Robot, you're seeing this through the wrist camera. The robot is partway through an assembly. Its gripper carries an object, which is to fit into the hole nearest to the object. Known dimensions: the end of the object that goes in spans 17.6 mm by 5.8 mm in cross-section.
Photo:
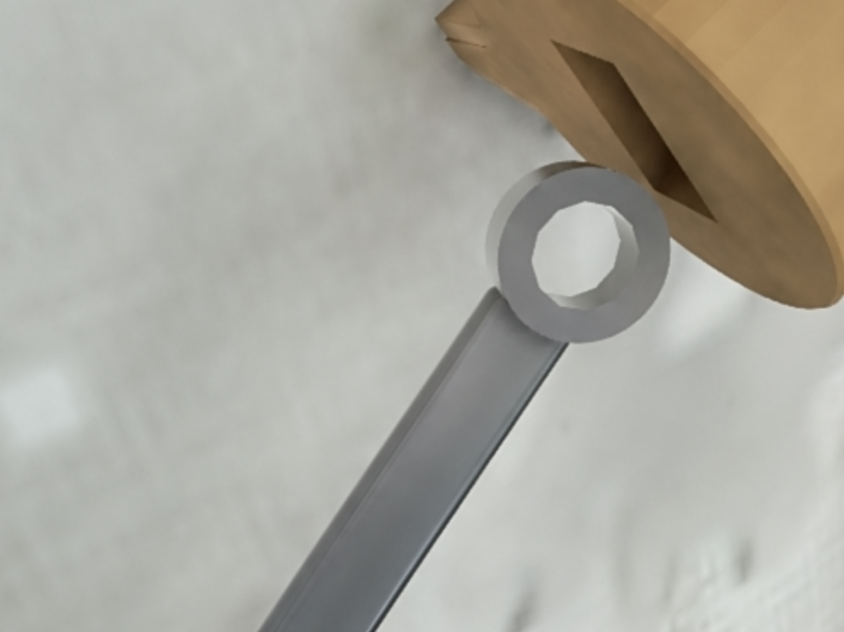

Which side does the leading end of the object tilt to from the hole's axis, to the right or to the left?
Left
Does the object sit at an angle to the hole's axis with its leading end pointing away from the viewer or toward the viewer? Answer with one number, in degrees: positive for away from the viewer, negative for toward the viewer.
-9
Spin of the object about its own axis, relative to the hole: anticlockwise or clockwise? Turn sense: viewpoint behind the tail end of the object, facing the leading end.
Anticlockwise
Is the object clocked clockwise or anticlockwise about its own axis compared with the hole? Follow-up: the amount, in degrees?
Anticlockwise, 19 degrees
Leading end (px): (626, 177)
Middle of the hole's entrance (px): (635, 133)
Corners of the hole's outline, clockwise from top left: (549, 39), (613, 63), (718, 223), (654, 190)
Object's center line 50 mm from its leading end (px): (349, 599)
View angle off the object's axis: 85 degrees
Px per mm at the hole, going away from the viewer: 2.7
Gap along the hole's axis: 4 mm
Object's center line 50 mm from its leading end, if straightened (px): (255, 555)
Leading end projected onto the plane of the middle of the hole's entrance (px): (653, 150)
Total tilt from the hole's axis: 14 degrees
